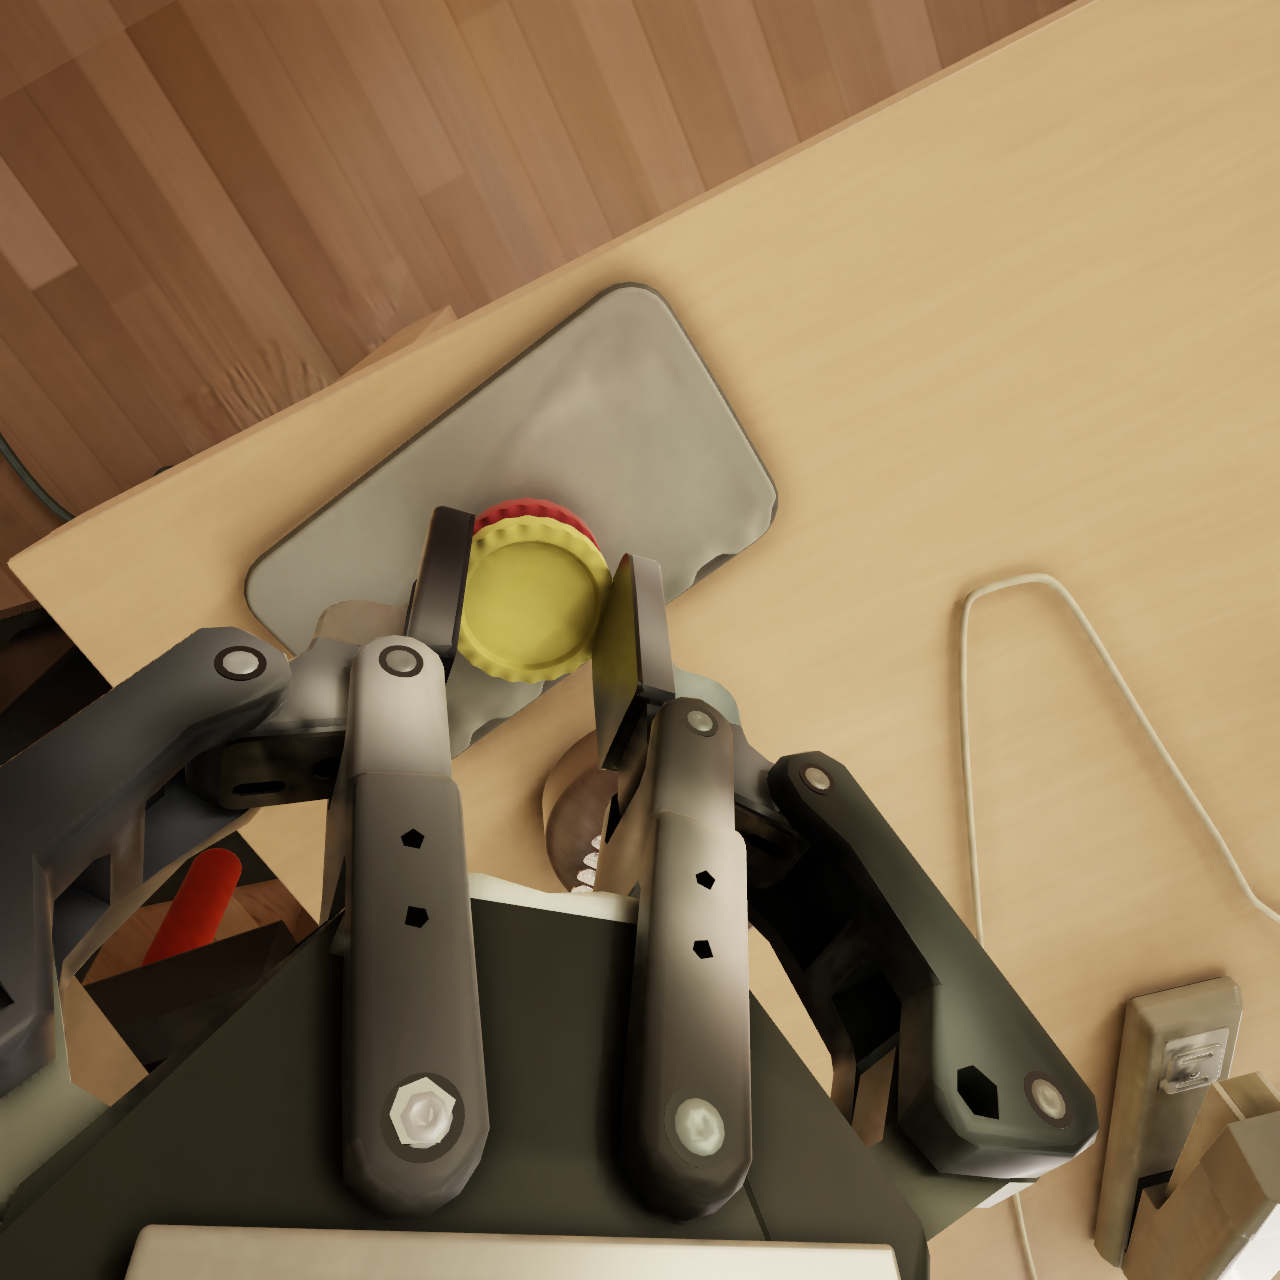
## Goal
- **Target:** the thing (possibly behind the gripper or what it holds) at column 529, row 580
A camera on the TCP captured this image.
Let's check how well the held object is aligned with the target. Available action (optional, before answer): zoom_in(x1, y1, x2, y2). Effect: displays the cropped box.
zoom_in(350, 370, 700, 720)
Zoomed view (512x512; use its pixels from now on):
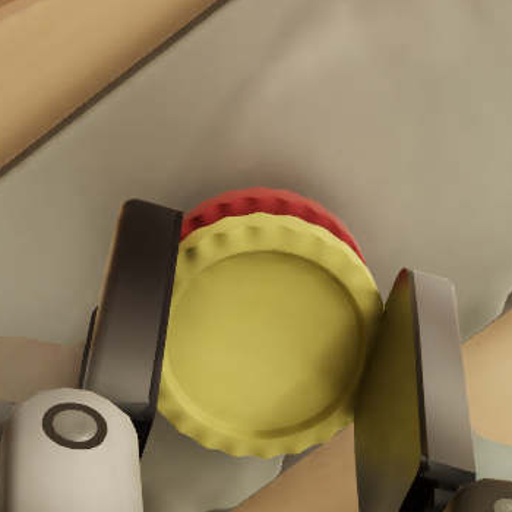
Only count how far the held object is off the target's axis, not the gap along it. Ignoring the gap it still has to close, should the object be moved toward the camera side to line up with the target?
No
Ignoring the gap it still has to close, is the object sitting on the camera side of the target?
Yes
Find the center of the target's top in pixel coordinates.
[262, 307]
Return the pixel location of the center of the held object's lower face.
[262, 330]
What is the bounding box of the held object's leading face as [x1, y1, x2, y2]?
[136, 212, 383, 438]
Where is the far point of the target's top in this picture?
[272, 410]
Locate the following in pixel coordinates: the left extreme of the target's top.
[147, 318]
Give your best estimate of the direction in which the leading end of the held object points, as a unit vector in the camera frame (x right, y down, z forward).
[-0.17, -0.42, 0.89]
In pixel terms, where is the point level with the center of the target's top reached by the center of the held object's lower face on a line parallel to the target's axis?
[258, 292]
